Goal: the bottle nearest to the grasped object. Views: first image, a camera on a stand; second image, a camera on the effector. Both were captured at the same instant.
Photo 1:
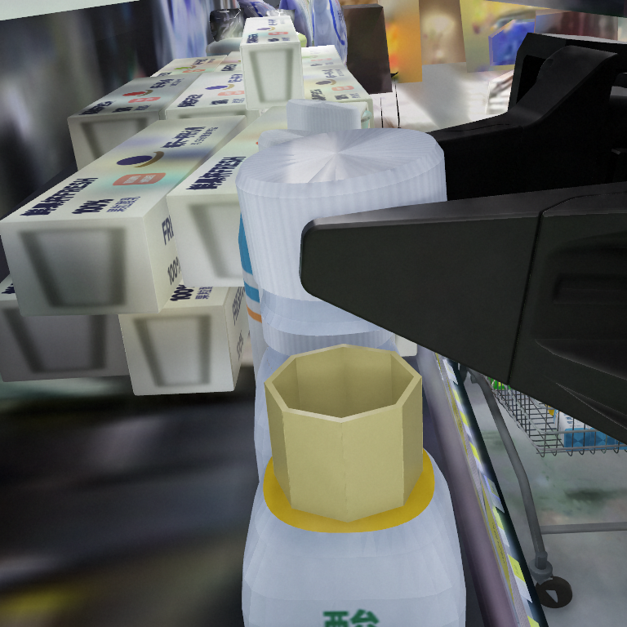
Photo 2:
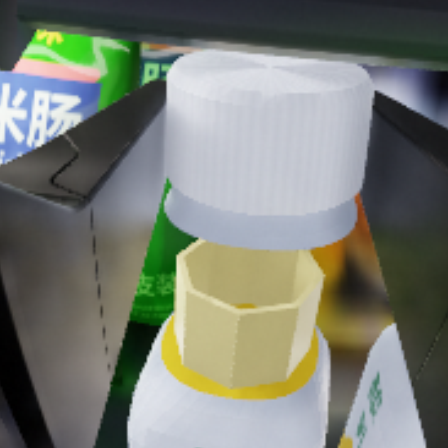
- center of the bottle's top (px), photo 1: [342, 379]
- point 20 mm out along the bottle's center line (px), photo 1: [336, 286]

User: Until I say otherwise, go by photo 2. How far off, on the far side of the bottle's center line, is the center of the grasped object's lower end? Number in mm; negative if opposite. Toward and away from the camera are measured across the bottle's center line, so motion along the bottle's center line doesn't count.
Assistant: -3.3

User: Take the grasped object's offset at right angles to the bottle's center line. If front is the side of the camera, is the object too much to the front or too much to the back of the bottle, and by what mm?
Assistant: Too much to the front, 3.3 mm.
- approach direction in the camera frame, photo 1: [0.07, 0.91, 0.41]
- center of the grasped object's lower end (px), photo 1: [354, 289]
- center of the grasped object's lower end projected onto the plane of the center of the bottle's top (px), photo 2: [253, 276]
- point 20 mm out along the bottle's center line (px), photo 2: [257, 186]
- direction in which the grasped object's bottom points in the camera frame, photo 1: [0.14, 0.89, 0.43]
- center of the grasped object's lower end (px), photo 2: [262, 200]

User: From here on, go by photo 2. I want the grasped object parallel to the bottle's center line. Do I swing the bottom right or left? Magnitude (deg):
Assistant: 1° left
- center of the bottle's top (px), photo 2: [249, 266]
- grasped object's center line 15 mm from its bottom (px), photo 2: [267, 127]
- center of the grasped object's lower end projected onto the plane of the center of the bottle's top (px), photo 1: [358, 375]

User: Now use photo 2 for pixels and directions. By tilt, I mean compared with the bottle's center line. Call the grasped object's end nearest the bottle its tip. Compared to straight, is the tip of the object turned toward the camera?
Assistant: Yes
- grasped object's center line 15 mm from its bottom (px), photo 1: [344, 214]
